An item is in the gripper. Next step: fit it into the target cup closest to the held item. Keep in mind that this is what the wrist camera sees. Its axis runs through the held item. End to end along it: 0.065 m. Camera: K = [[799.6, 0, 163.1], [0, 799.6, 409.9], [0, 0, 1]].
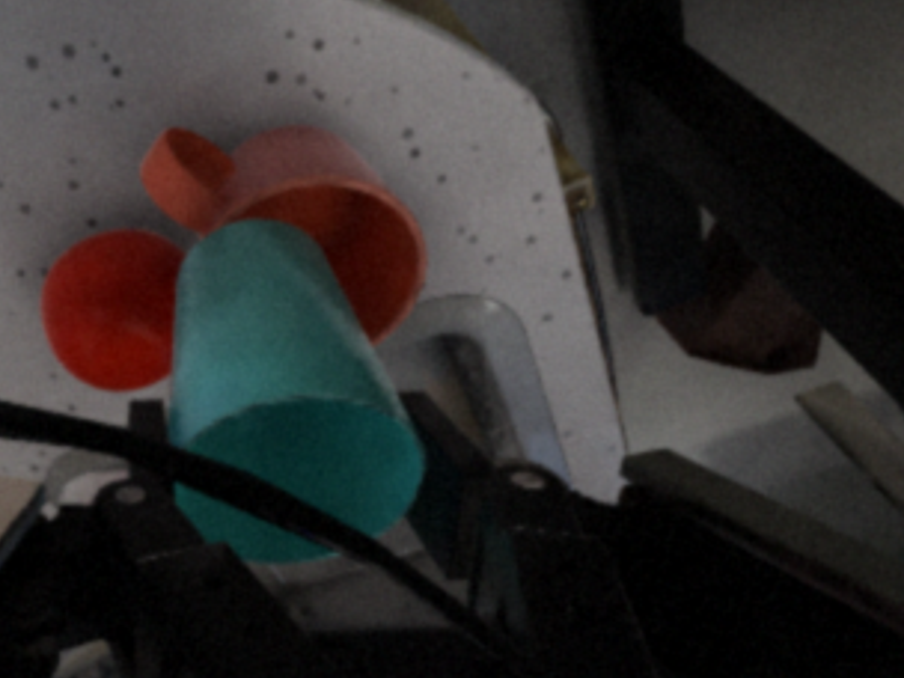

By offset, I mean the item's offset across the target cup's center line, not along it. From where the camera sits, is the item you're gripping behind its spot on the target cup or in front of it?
In front
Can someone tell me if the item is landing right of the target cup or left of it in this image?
It's landing left of it.
